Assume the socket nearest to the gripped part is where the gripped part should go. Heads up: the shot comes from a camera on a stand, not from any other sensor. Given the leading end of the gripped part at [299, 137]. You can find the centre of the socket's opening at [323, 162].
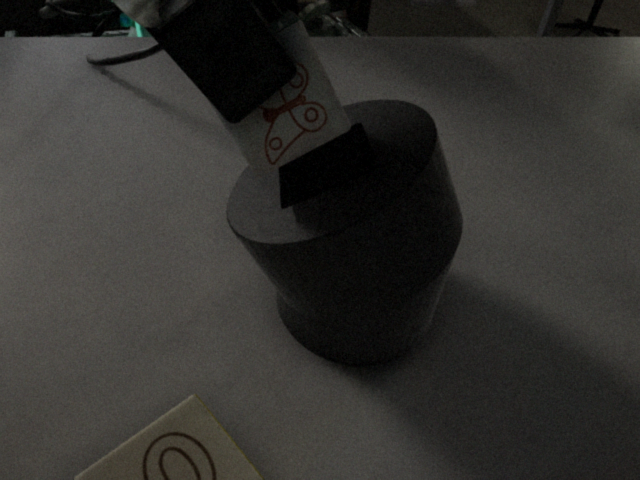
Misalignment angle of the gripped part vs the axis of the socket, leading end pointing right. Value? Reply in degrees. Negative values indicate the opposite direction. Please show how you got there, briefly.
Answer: Leading end at [299, 137]
10 mm back along its center line: [283, 108]
If it were straight, that would be at [284, 109]
The difference has a component of 0.6 px left
At about 3.43 px/mm, that's 0.6 / 3.43 = 0.2 mm
Its rear end leans asin(0.2 / 10) = 1° that way, so its leading end points right
Answer: 1
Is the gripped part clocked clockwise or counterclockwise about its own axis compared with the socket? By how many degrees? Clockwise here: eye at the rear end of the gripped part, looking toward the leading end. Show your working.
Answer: Across its leading end, its midline runs from [256, 160] to [343, 113]
Matched to the socket, that would run from [256, 158] to [343, 115]
So it's rolled about 5° counterclockwise
Answer: 5 deg counterclockwise
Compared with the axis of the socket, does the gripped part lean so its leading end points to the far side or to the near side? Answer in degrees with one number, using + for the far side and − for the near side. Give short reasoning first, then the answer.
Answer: If it were straight, the gripped part would be seen about 65° from end-on
It's seen about 71° from end-on
Its rear end leans 71 - 65 = 6° to the far side, so its leading end points to the near side
Answer: -6
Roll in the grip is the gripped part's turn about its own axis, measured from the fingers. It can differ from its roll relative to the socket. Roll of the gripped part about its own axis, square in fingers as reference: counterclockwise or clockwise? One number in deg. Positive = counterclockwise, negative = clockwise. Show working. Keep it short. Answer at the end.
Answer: Across its leading end, its midline runs from [256, 160] to [343, 113]
Square in the fingers, that would run from [256, 158] to [343, 115]
So it's rolled about 6° counterclockwise
Answer: 6
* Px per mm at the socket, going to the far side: 1.5
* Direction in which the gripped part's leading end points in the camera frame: [0.44, 0.73, 0.52]
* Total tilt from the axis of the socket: 6 deg
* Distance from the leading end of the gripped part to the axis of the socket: 3.2 mm
